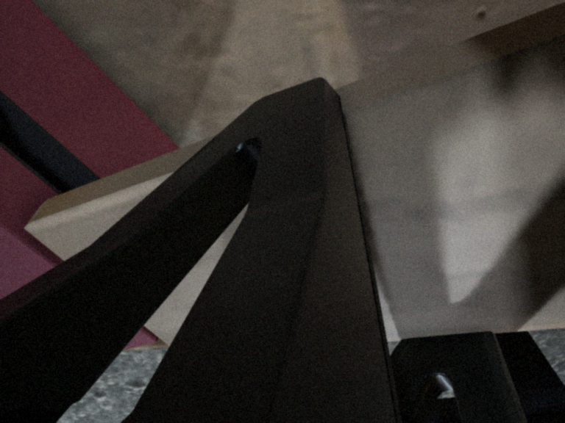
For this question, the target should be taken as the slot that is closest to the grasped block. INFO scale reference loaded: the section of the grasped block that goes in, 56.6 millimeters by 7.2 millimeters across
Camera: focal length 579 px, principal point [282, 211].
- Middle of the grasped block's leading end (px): [116, 287]
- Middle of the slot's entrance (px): [76, 183]
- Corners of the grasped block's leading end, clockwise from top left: [38, 204], [191, 335], [181, 357], [22, 227]
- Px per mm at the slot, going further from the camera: 3.1
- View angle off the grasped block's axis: 38.7°
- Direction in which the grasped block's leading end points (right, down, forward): [-0.80, 0.20, 0.56]
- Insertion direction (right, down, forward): [-0.76, 0.28, 0.58]
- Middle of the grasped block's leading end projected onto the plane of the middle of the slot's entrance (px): [99, 293]
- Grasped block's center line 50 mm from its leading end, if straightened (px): [266, 235]
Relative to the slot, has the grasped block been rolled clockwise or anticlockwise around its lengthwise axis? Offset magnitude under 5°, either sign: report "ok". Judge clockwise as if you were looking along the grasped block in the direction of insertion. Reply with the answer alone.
ok
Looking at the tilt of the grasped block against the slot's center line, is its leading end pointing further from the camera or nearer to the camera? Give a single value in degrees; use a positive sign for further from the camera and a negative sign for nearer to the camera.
-0.5
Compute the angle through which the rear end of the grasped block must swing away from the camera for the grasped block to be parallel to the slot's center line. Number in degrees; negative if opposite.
-0.5
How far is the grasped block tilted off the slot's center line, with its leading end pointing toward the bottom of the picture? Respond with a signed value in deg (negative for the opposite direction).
-5.3
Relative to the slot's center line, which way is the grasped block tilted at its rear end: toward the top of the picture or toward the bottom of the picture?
Down
